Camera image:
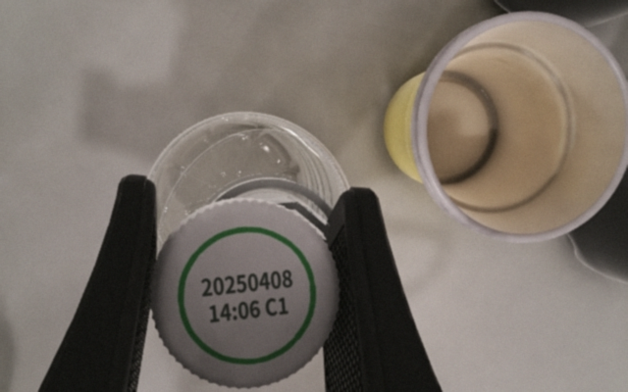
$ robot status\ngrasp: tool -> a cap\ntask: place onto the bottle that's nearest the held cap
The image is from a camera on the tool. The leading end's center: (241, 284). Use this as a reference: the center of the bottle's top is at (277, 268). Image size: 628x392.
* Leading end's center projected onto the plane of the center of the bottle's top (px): (240, 280)

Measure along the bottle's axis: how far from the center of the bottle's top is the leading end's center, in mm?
Hard to tell when looking along the axis: probably 0 to 9 mm. A side view would settle it.
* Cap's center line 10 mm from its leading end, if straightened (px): (245, 297)

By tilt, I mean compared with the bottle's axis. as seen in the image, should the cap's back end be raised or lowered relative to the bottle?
it should be lowered.

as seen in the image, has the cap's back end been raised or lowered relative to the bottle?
it's been raised.
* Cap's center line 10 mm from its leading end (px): (245, 292)
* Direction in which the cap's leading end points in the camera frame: [-0.17, -0.01, 0.99]

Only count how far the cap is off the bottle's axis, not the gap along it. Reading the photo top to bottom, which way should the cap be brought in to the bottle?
Toward the top

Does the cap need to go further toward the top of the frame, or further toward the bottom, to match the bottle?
Further toward the top
